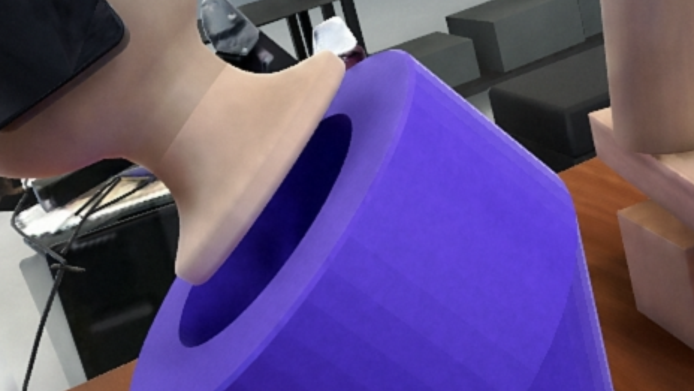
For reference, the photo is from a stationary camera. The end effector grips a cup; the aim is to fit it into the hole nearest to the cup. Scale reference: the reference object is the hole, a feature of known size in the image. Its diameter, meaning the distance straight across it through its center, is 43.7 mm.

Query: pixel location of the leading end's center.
[274, 173]

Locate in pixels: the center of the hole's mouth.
[263, 224]

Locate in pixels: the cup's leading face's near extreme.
[285, 178]

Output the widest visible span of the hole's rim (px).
283 px

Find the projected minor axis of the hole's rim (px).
70 px

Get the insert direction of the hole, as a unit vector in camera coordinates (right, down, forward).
[0.77, 0.60, 0.22]

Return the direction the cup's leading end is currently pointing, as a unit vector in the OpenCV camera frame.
[0.82, 0.56, 0.07]

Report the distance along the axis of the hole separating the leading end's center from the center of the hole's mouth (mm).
4 mm

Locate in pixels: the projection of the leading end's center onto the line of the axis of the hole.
[242, 208]

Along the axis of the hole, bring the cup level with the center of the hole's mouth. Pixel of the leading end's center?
[295, 189]

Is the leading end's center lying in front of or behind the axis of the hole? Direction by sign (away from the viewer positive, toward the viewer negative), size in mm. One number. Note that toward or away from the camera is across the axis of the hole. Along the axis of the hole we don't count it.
-4

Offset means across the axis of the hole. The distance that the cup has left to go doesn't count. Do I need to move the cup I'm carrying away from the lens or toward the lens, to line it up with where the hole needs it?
I need to move it away from the lens.

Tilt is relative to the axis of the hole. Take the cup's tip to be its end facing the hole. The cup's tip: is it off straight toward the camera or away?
Toward, by 8.8°.

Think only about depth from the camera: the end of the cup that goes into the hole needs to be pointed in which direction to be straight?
Away from the camera

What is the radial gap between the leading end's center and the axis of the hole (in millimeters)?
8 mm
